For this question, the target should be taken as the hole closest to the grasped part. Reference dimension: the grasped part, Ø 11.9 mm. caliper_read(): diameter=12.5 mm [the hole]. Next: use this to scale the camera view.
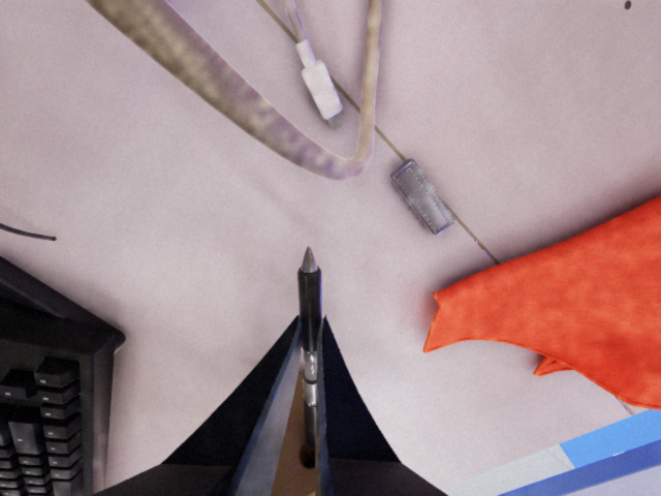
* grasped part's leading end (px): (314, 437)
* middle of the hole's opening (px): (310, 454)
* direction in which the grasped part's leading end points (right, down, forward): [-0.01, 0.91, 0.42]
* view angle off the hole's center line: 23 degrees
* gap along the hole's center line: 0.6 mm
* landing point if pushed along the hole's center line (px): (314, 437)
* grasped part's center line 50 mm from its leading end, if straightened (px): (313, 383)

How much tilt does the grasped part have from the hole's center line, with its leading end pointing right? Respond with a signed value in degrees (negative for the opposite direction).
1

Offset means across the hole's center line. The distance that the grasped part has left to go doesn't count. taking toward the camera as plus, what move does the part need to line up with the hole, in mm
+8.2 mm
